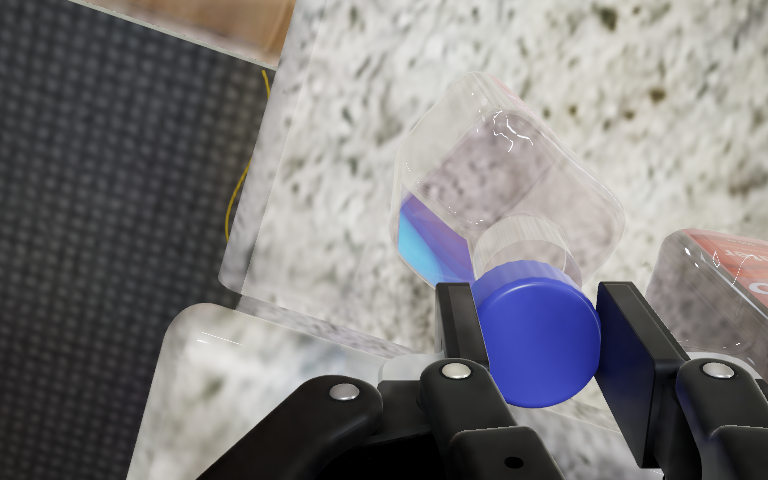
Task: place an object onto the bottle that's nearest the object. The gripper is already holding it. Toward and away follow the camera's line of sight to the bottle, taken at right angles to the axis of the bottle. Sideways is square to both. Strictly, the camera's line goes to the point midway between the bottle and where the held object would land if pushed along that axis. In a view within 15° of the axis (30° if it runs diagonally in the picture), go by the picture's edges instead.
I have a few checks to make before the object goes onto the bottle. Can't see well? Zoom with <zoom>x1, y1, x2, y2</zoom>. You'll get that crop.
<zoom>440, 150, 710, 420</zoom>
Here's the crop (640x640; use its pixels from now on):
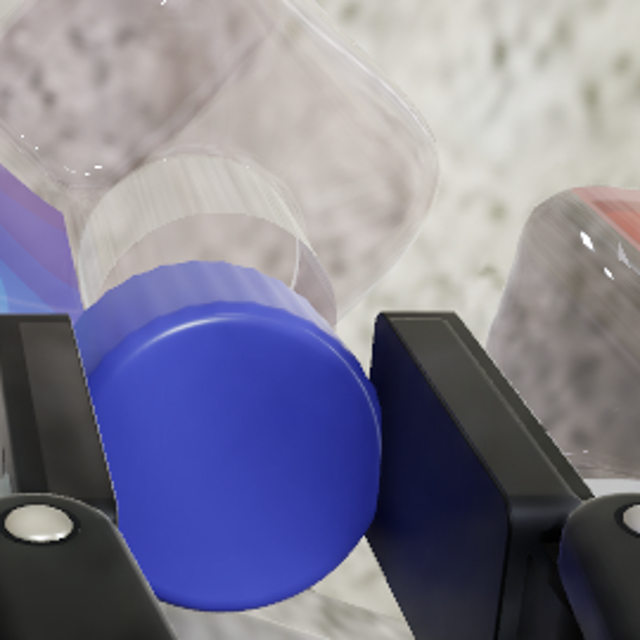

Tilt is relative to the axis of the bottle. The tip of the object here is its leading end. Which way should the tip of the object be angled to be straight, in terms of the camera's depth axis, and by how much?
Toward the camera, 6°

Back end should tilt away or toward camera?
away

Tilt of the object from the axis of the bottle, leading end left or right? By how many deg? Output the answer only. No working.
Left, 4°

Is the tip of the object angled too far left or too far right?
Too far left

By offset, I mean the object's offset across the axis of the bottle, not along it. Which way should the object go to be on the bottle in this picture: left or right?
right

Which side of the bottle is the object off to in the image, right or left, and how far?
Left, 4.5 mm

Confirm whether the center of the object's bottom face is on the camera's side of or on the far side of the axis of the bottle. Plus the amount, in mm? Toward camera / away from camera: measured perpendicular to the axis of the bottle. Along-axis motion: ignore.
Far side, 2.9 mm

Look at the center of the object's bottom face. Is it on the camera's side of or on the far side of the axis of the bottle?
Far side

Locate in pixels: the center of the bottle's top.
(213, 327)

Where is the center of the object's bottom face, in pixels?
(197, 410)

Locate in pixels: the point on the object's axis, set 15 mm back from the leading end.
(225, 458)

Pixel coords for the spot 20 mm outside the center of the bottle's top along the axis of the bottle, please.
(244, 405)

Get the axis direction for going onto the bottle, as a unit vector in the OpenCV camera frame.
[0.03, -0.31, 0.95]

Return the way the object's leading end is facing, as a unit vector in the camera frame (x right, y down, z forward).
[0.01, -0.19, 0.98]

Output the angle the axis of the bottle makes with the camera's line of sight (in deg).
23°

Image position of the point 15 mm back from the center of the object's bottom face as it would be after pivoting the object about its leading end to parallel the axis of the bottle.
(219, 477)

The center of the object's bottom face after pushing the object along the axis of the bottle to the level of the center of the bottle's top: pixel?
(182, 364)
